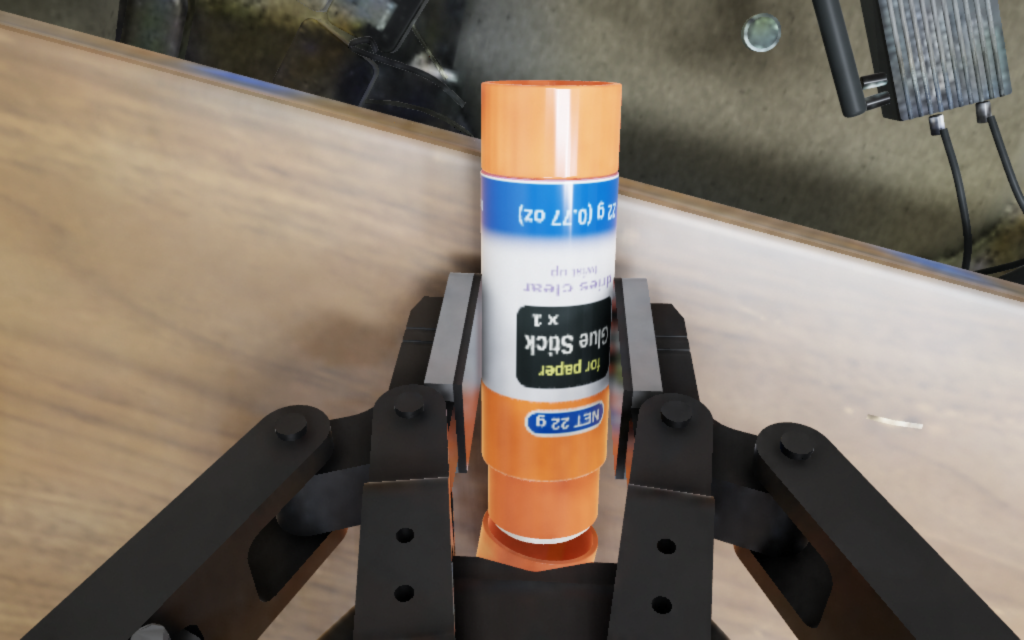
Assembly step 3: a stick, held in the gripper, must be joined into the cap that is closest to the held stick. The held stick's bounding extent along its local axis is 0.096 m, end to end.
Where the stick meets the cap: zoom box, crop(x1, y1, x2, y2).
crop(310, 80, 870, 640)
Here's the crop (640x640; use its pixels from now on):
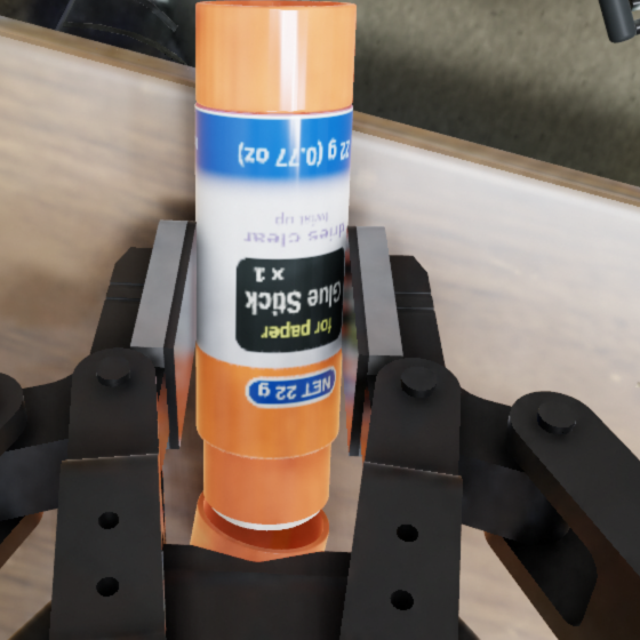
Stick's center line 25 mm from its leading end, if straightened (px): (289, 388)
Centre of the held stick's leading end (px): (265, 501)
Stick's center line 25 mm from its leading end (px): (268, 386)
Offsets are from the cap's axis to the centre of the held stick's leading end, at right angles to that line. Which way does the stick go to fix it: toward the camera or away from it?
Away from the camera, 3.8 mm.
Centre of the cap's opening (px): (263, 512)
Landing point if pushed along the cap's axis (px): (261, 522)
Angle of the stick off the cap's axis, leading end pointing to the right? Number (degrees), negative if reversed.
9
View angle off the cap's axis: 59°
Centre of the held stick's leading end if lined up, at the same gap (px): (268, 492)
